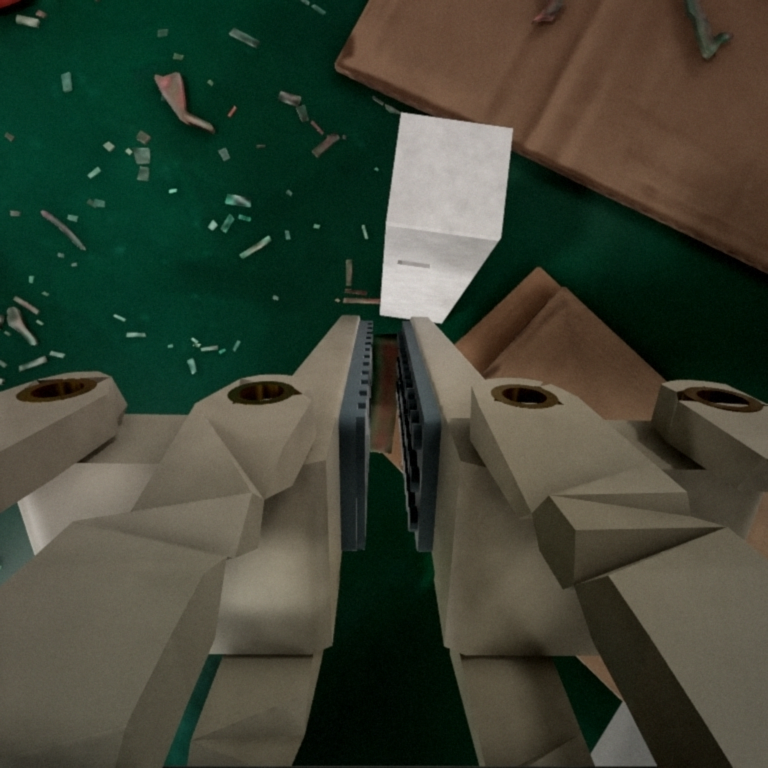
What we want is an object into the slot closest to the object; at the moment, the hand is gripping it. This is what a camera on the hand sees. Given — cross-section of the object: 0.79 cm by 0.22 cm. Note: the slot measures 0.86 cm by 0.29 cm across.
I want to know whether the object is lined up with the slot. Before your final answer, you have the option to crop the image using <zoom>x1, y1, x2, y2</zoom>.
<zoom>200, 190, 480, 470</zoom>
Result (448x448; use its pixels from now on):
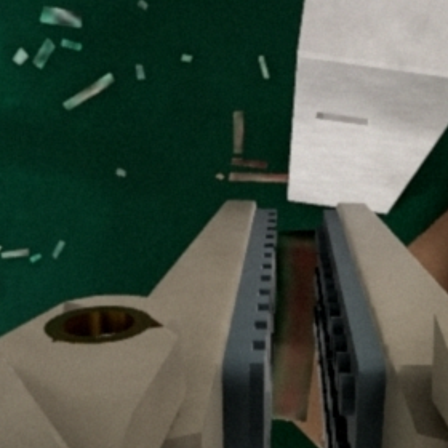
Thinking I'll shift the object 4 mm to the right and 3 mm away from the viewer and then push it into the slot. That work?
No. Twist the object 3° clockwise, as seen from its back end. Then make that move, and guide it straight in.
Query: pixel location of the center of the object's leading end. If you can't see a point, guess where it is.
[304, 227]
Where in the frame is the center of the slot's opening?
[342, 118]
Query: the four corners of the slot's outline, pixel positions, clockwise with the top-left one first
[316, 111], [370, 119], [367, 125], [315, 118]
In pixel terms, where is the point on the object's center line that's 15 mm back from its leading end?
[293, 323]
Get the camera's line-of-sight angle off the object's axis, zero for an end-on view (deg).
78
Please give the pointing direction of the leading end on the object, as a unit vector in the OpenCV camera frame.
[0.11, -0.99, 0.10]
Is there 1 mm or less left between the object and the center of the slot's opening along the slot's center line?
no
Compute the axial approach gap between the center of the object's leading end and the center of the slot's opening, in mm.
19
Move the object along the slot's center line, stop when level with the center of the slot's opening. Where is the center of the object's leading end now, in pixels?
[320, 108]
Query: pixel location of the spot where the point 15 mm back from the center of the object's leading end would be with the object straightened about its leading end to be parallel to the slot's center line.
[292, 323]
